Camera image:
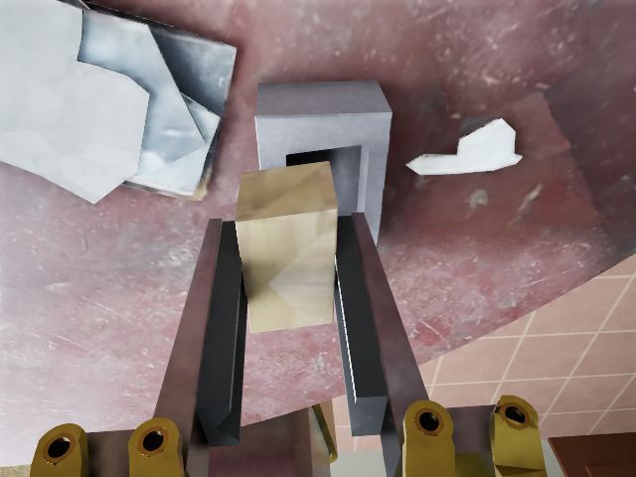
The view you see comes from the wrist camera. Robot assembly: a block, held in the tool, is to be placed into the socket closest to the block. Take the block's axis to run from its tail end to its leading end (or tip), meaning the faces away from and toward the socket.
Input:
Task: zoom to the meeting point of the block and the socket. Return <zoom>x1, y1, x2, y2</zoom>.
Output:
<zoom>160, 30, 460, 330</zoom>
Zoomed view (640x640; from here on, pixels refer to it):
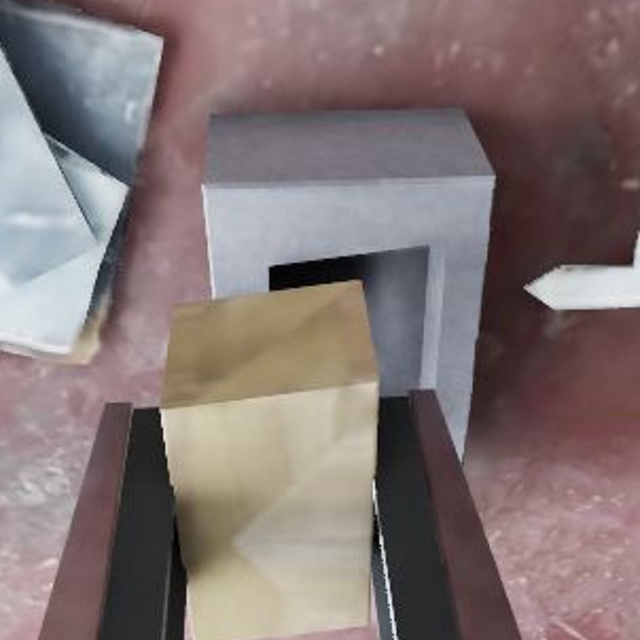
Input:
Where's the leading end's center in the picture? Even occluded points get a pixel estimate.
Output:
[273, 417]
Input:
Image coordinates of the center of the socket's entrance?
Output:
[355, 375]
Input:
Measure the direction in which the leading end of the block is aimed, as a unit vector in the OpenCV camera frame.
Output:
[-0.07, -0.63, 0.78]
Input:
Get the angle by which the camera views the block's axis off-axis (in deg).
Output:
37
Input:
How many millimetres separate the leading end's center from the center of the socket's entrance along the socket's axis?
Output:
15.8 mm
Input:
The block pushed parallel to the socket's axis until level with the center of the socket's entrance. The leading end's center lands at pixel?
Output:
[272, 366]
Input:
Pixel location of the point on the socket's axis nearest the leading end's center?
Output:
[362, 426]
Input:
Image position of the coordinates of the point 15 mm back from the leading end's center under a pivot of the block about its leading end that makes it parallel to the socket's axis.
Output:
[274, 472]
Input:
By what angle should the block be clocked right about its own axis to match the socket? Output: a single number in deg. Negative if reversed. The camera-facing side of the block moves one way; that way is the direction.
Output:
0
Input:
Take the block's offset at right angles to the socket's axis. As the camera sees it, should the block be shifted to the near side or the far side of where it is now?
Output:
the far side
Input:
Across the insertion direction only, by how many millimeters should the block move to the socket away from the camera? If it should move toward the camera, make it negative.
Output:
+3.6 mm
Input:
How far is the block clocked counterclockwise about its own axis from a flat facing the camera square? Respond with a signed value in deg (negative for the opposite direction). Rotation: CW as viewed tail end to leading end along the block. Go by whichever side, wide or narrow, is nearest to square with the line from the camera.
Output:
+1
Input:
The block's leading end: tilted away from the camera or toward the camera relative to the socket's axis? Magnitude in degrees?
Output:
0°
